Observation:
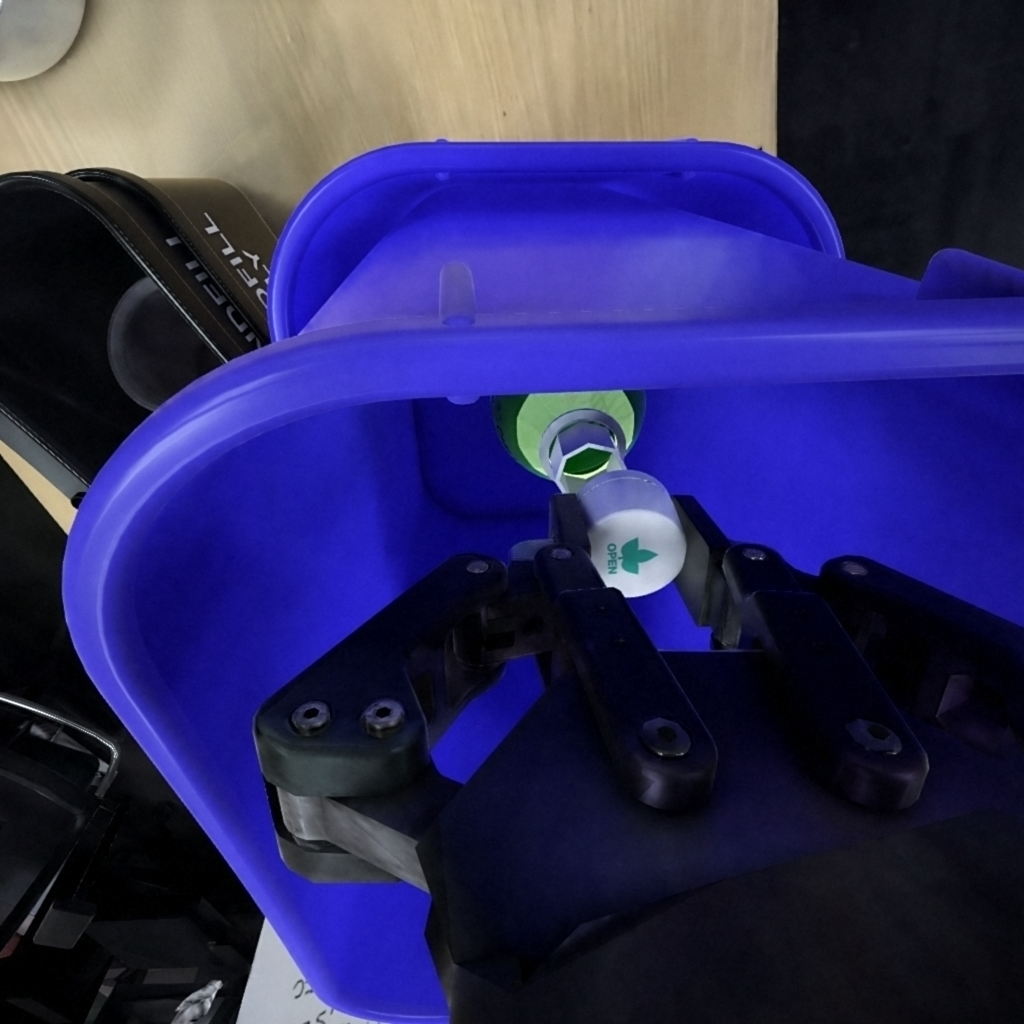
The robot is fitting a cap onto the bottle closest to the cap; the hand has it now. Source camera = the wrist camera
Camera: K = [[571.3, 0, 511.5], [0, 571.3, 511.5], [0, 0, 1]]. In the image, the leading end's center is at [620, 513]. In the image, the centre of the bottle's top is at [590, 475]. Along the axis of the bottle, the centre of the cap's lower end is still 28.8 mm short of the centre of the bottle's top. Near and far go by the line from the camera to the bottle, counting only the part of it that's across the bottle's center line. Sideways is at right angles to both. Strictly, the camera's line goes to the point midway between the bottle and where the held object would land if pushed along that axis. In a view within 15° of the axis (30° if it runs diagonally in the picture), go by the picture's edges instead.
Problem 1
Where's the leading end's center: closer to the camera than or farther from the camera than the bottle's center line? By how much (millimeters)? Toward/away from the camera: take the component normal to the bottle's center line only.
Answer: closer, 1.8 mm
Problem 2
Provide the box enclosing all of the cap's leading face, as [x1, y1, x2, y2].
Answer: [570, 469, 671, 553]
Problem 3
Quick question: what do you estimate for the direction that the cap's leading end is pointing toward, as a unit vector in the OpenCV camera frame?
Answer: [0.02, -0.56, 0.83]
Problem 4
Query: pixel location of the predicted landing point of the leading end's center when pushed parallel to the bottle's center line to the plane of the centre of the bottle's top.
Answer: [603, 466]
